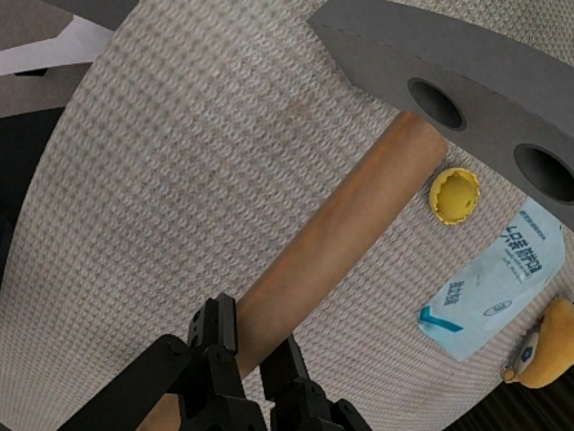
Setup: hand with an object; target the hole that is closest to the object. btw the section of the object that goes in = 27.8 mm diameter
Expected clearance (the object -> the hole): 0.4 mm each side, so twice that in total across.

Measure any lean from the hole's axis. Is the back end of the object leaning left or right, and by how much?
Right, 2°
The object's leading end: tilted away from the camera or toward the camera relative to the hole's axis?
away
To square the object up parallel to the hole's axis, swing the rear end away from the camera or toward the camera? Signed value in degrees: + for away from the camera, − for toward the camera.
+2
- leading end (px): [423, 132]
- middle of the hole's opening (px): [436, 105]
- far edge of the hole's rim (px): [429, 114]
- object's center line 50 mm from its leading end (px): [351, 220]
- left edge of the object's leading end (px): [399, 112]
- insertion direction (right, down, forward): [0.66, -0.74, -0.10]
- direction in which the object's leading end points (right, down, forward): [0.64, -0.76, -0.06]
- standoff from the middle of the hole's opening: 14 mm
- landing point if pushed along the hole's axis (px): [441, 111]
